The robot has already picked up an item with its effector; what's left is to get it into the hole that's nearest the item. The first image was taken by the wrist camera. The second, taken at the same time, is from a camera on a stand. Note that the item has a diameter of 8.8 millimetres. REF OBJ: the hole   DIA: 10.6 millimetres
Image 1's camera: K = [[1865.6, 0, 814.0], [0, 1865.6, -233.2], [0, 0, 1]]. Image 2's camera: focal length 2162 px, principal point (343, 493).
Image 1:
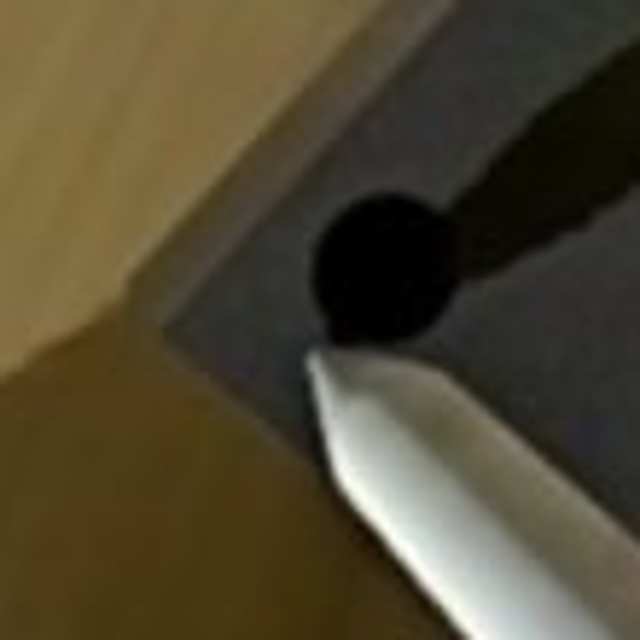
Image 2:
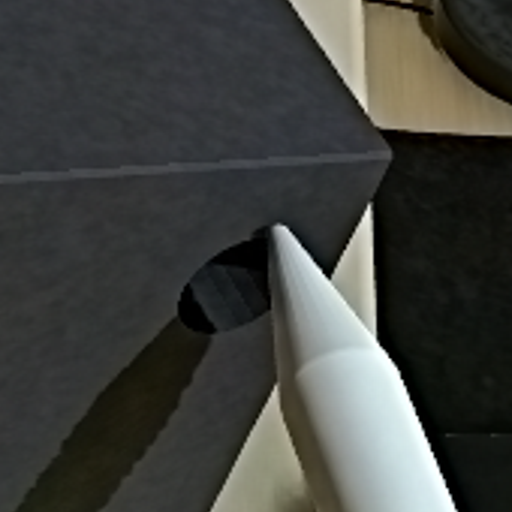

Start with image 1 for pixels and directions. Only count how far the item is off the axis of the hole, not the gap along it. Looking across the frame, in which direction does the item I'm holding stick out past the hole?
To the left.
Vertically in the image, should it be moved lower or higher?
Higher
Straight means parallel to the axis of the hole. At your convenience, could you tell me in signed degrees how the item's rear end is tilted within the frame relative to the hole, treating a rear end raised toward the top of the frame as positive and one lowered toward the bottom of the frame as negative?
-9°
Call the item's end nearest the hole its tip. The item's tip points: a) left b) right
a
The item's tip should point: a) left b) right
b
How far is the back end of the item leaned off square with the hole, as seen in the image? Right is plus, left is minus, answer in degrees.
8°
